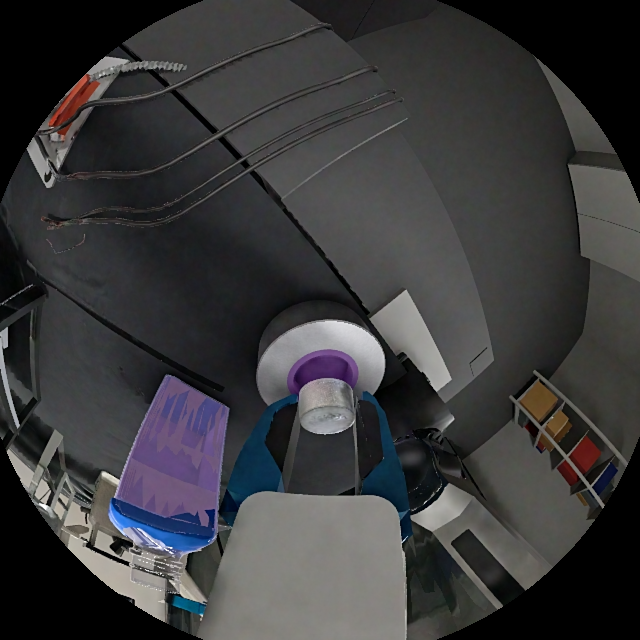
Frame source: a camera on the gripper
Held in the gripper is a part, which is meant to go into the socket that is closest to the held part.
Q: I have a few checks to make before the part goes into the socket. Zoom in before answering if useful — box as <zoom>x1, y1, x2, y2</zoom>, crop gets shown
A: <zoom>240, 320, 370, 450</zoom>
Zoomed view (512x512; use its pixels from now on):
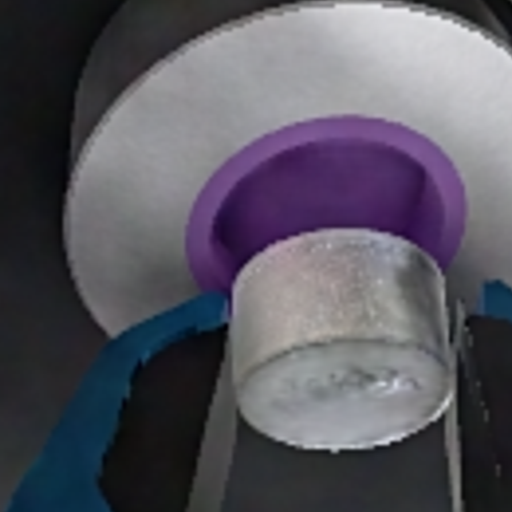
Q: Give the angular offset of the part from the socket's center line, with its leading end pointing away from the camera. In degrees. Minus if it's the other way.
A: -7
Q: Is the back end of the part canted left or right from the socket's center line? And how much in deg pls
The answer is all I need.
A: left, 9°
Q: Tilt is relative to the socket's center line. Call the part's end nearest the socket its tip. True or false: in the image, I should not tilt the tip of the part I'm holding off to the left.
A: False
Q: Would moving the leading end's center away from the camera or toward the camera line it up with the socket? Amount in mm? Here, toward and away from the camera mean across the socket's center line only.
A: toward, 9.2 mm
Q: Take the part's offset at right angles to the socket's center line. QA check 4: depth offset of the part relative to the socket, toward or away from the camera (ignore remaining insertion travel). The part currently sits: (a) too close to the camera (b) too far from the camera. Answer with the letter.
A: b
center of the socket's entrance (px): (329, 236)
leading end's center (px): (338, 297)
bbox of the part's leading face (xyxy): [233, 228, 443, 355]
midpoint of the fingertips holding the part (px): (340, 340)
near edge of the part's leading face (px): (316, 230)
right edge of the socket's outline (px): (443, 203)
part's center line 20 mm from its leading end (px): (344, 384)
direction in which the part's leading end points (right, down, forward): [-0.04, -0.56, 0.83]
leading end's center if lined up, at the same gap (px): (336, 262)
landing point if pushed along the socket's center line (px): (331, 271)
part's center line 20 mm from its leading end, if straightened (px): (360, 373)
